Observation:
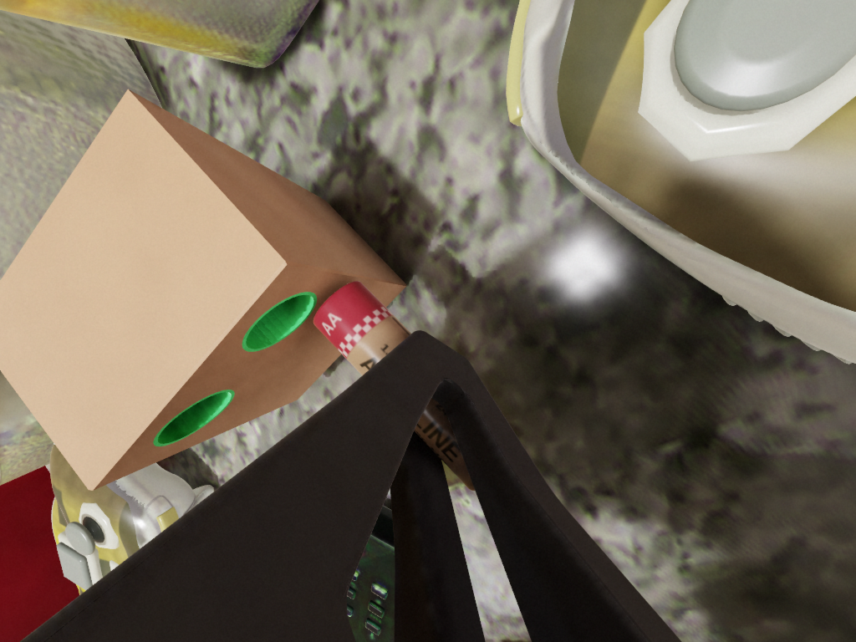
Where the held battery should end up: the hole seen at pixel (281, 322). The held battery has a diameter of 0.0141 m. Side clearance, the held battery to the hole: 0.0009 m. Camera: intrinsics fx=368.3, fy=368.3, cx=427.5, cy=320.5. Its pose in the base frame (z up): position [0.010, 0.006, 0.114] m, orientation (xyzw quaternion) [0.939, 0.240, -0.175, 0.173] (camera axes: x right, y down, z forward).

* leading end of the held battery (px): [334, 299]
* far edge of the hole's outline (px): [292, 330]
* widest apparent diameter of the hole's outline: 81 px
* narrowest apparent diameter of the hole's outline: 29 px
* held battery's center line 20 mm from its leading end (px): [395, 362]
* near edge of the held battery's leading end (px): [328, 289]
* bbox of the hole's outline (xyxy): [245, 294, 313, 349]
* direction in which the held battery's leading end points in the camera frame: [-0.70, -0.71, 0.10]
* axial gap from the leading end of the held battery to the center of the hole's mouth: 1.4 mm
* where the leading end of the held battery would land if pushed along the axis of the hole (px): [330, 294]

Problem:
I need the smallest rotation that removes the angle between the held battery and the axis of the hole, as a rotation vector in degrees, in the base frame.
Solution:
[0, -1, 0]

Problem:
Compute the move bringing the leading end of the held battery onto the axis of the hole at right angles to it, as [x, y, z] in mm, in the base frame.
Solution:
[-1.4, -5.1, 11.5]

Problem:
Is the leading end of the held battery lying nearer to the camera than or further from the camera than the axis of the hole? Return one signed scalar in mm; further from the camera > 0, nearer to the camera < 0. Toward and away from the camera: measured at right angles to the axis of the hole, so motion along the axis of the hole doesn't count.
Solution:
5.4

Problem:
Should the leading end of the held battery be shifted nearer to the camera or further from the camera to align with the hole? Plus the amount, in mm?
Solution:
5.4 mm nearer

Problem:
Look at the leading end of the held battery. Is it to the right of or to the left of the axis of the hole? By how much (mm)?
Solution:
11.4 mm right

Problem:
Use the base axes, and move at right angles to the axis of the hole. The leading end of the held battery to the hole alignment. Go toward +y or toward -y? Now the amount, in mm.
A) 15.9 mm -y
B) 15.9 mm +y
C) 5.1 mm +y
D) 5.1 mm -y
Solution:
D

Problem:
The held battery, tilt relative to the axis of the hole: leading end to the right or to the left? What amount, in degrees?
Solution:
1° left

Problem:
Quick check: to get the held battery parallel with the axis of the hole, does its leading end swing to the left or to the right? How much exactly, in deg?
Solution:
1° right

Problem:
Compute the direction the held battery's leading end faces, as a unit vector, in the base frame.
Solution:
[-0.96, 0.27, 0.03]

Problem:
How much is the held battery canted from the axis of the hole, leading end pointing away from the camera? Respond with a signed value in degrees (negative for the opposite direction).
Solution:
-1

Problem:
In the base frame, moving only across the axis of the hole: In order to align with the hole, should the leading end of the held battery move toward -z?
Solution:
no
